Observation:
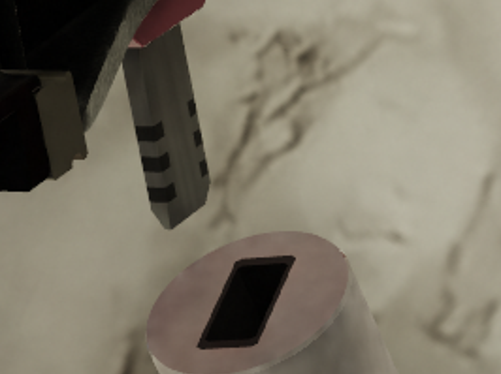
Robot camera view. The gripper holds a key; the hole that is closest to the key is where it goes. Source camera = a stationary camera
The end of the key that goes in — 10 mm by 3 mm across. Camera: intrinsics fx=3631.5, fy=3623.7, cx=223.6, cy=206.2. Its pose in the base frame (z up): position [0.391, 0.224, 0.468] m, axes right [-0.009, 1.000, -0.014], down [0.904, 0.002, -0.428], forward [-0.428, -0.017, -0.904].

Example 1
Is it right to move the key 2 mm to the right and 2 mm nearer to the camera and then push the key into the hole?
No. Swing the key's tail end 13° to the left and 13° nearer to the camera, pivoting on its leading end. Turn it 8° anticlockwise, as seen from its tail end. Then make that move, and push it straight in.

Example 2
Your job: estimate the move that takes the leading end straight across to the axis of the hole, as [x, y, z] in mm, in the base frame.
[0.4, 2.7, 1.3]

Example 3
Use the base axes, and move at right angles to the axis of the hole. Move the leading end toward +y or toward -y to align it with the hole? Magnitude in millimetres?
+y, 3 mm

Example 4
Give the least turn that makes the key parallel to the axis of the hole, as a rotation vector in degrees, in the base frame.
[6, 15, 9]

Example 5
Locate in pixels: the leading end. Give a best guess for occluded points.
[185, 218]

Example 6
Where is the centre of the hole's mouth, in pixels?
[246, 301]

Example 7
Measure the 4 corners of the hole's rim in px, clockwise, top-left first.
[238, 266], [288, 262], [254, 338], [203, 341]

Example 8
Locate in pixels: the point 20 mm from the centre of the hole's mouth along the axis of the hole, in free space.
[190, 181]

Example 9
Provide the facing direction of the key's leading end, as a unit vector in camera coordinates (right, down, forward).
[0.18, 0.92, 0.35]

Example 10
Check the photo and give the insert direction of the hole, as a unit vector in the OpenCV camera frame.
[0.35, 0.75, 0.56]

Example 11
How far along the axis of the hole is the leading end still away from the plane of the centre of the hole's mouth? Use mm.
14 mm

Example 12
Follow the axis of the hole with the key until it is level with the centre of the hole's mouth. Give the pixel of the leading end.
[225, 303]

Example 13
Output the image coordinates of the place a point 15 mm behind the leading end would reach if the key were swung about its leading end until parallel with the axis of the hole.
[141, 125]

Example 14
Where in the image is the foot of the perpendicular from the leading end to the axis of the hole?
[206, 216]
